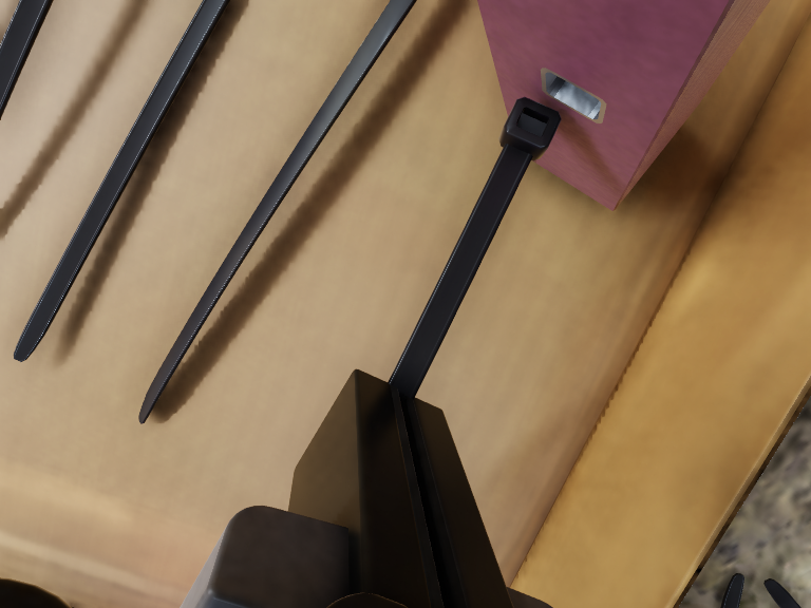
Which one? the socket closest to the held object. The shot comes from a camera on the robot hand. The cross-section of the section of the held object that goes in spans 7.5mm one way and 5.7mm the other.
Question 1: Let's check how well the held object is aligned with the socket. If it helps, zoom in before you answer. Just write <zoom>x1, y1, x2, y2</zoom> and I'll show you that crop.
<zoom>400, 20, 680, 300</zoom>
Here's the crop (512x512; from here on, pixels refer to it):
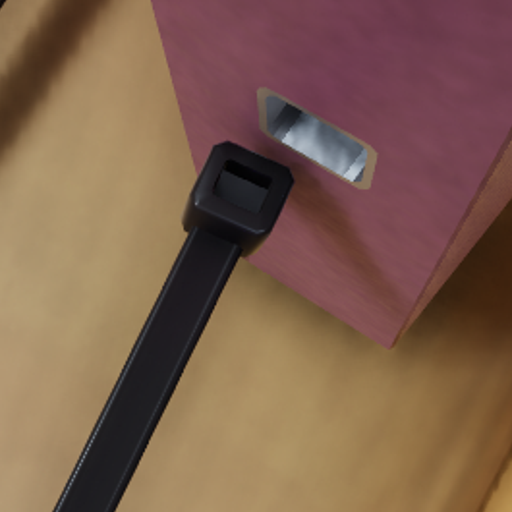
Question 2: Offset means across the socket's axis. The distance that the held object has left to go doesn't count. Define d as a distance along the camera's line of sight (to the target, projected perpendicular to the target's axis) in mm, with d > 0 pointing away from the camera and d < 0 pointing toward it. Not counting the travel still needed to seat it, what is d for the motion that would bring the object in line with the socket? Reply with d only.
-7.2
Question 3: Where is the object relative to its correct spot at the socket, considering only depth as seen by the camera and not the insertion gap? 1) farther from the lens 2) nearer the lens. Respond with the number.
1
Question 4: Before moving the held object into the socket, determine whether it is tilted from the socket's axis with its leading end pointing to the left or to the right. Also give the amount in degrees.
Left, 7.5°
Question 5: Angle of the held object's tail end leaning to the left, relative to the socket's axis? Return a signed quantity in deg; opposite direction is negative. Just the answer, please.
-7.5
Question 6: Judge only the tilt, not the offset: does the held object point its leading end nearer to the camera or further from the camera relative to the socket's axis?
Further
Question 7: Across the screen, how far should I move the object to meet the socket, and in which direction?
2.8 mm to the right
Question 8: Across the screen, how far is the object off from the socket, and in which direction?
2.8 mm to the left
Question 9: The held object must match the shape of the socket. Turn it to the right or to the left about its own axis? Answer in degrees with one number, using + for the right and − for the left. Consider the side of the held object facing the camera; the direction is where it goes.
-13.1
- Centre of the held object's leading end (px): (254,162)
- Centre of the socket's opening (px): (314,140)
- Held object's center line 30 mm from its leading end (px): (82,479)
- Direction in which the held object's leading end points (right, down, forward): [0.47, -0.88, -0.07]
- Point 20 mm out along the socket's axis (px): (151,363)
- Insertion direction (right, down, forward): [0.57, -0.80, -0.19]
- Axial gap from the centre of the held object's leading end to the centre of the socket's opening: 1.5 mm
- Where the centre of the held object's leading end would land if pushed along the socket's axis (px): (266,147)
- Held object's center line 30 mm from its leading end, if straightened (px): (45,454)
